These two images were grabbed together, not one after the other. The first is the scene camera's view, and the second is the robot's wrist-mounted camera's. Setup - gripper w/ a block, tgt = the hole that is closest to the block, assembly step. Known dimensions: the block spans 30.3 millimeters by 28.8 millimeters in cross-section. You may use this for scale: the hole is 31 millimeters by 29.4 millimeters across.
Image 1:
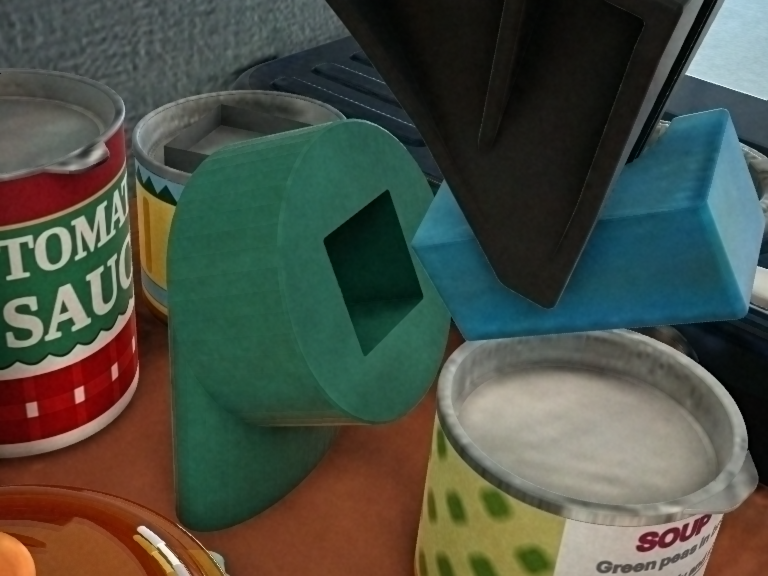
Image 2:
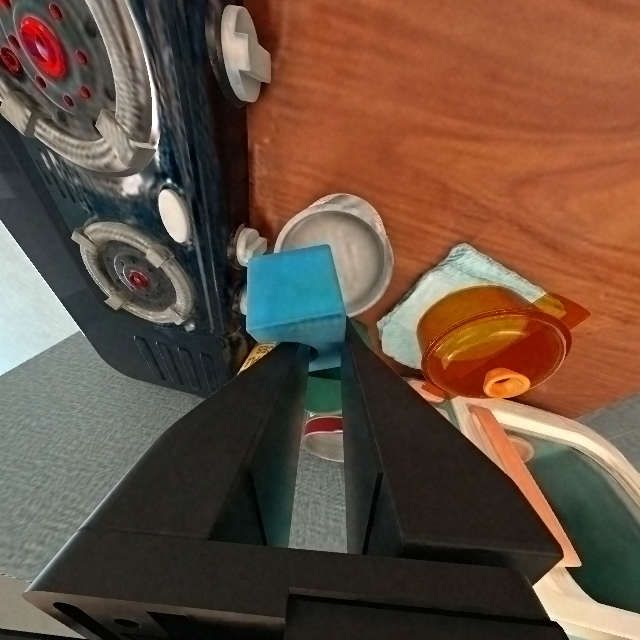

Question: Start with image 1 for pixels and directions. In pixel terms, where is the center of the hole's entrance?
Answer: (376, 270)
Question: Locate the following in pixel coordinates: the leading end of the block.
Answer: (457, 250)
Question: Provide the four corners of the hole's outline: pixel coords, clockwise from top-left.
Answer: (322, 239), (388, 188), (424, 297), (364, 357)
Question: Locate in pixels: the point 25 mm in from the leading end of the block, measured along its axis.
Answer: (559, 236)
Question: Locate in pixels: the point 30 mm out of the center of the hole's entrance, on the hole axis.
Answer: (490, 257)
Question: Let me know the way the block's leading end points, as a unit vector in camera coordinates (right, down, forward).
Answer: [-0.82, 0.10, 0.56]
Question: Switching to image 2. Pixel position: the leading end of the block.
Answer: (313, 346)
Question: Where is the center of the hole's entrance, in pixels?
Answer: (322, 356)
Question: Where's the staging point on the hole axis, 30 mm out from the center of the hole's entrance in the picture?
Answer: (317, 339)
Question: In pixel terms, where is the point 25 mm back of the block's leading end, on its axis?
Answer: (307, 329)
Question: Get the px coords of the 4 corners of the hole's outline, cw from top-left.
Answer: (304, 334), (347, 338), (342, 380), (296, 374)
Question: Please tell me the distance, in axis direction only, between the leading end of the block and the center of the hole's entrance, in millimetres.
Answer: 20.7
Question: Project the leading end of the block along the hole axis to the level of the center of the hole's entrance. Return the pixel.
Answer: (317, 357)
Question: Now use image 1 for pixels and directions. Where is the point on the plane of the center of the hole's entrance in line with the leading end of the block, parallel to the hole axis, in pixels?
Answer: (381, 259)
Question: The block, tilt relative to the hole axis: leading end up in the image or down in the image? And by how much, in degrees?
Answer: 0.9° down
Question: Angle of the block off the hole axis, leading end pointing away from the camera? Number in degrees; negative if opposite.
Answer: 0.9
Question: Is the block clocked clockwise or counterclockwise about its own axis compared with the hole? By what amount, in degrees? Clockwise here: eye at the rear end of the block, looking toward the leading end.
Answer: 17.3° counterclockwise
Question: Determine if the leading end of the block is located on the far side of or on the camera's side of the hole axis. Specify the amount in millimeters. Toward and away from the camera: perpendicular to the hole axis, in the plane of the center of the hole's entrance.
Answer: 2.4 mm to the far side
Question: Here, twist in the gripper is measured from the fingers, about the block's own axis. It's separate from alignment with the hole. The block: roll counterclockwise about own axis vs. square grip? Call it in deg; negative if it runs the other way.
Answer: 11.4
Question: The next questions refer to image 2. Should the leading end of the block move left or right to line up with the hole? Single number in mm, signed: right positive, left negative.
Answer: 3.4
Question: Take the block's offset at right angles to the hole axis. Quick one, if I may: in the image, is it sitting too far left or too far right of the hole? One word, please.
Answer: left
